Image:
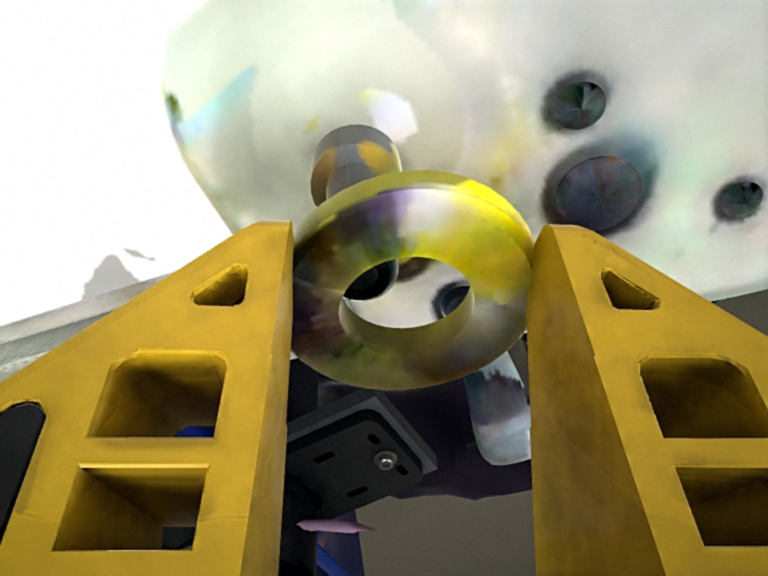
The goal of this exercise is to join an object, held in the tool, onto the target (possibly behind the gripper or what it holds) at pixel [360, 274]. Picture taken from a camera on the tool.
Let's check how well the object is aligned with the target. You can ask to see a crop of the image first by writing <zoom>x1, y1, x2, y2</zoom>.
<zoom>170, 20, 600, 450</zoom>
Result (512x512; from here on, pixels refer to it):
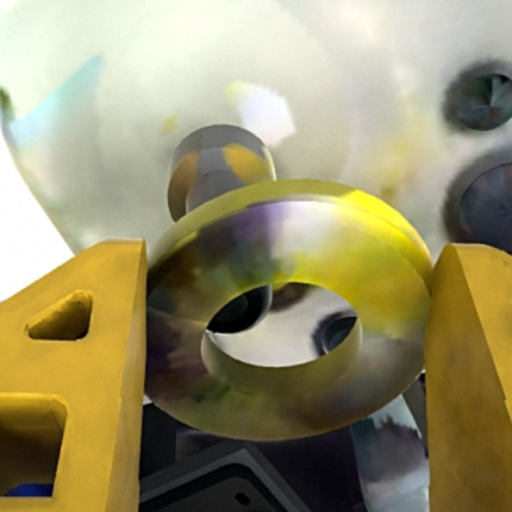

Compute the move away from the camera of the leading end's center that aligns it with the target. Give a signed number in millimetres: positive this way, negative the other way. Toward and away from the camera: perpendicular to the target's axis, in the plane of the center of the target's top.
2

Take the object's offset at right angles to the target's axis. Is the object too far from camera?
No

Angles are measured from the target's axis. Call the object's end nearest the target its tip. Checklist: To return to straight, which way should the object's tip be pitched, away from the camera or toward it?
The tip should be pitched 5° away from the camera.

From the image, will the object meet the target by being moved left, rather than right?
Yes

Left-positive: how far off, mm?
-6 mm

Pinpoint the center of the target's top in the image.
(226, 303)

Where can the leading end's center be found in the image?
(277, 309)

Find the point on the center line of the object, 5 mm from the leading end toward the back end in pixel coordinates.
(279, 339)

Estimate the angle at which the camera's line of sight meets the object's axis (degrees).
42°

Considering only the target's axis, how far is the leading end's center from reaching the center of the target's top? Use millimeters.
4 mm

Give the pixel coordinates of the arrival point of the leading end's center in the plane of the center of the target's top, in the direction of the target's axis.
(275, 288)

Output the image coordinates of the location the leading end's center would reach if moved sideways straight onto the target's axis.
(227, 324)

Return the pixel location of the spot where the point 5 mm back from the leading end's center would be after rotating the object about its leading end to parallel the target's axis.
(279, 336)
